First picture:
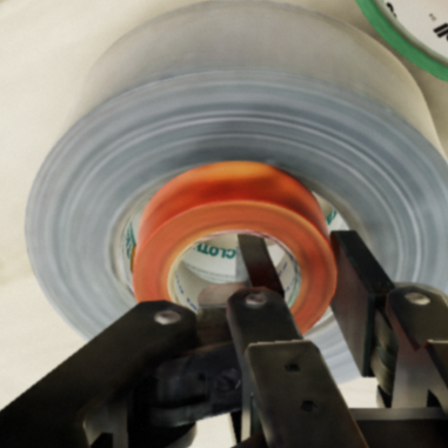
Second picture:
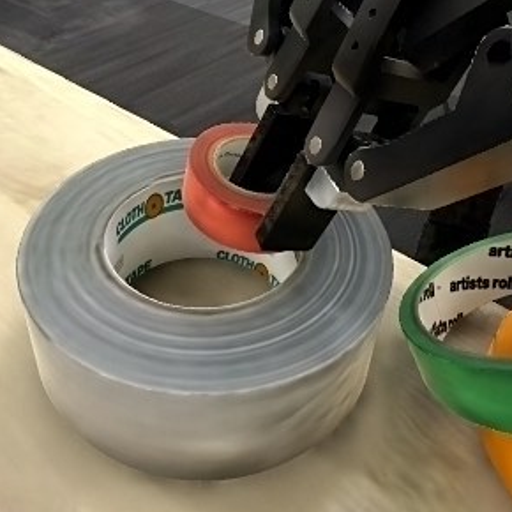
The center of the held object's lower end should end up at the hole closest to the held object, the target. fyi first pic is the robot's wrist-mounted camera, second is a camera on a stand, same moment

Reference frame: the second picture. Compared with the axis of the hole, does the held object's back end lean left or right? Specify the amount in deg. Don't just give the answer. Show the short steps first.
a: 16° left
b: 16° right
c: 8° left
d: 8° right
Leading end at (250, 202)
10 mm back along its center line: (255, 182)
If it were straight, that would be at (251, 181)
The difference has a component of 3.8 px right
At about 2.68 px/mm, that's 3.8 / 2.68 = 1.4 mm
Its back end leans asin(1.4 / 10) = 8° that way, so its leading end points left
So: d

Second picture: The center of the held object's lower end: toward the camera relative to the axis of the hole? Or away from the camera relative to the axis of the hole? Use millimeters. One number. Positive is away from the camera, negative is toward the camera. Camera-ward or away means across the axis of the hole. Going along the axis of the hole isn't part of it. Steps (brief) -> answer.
The second picture: leading end at (250, 202), hole at (204, 233)
The first picture: leading end at (231, 240), hole at (237, 266)
Let g be the gap along the axis, d the offset away from the second picture's camera, and s the offset to the right in the second picture
s ≈ 17.2 mm
In the second picture it looks 12.1 mm out along the axis: 0.75 g + 0.66 d - 0.03 s = 12.1
In the first picture it looks -1.9 mm across the axis (right is positive): -0.93 d + 0.36 s = -1.9
Solving: g = 9.2 mm, d = 8.7 mm
So: 8.7

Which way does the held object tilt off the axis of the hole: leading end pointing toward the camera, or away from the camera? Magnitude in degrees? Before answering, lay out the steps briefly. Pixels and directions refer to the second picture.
Leading end at (250, 202)
10 mm back along its center line: (255, 182)
If it were straight, that would be at (251, 181)
The difference has a component of 1.0 px toward the camera
At about 1.59 px/mm, that's 1.0 / 1.59 = 0.6 mm
Its back end leans asin(0.6 / 10) = 3° that way, so its leading end points away from the camera
So: 3° away

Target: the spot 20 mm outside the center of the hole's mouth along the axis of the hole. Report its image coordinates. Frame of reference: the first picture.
(234, 315)

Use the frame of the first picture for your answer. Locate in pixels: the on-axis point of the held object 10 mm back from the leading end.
(234, 262)

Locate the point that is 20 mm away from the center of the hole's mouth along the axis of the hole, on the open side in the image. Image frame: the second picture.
(204, 192)

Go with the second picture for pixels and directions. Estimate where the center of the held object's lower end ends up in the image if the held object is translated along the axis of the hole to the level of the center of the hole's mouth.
(249, 220)

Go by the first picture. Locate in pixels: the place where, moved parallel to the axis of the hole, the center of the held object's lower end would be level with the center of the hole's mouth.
(233, 219)
